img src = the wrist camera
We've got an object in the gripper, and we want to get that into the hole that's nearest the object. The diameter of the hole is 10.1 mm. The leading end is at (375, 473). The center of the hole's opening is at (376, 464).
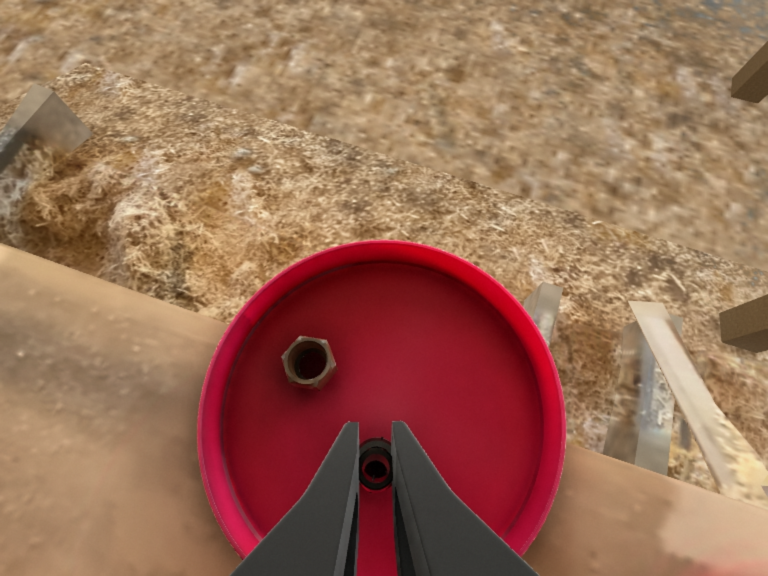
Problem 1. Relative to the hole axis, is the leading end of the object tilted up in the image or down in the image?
Down
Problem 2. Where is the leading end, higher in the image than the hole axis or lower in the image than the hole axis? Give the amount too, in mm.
1.7 mm lower
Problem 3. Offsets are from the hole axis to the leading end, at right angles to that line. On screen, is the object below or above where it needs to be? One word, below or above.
below
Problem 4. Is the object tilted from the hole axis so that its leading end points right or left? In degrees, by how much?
1° left
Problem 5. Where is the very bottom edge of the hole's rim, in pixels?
(376, 482)
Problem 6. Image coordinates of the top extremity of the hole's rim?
(376, 446)
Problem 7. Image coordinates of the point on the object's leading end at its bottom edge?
(375, 492)
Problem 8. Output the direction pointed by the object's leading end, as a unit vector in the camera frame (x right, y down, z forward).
[-0.02, 0.47, 0.88]
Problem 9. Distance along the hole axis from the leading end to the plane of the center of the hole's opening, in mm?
Can't tell exactly when looking along the axis: roughly 8 to 23 mm. A side view would settle it.
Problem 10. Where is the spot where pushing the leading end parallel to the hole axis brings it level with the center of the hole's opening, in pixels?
(376, 470)
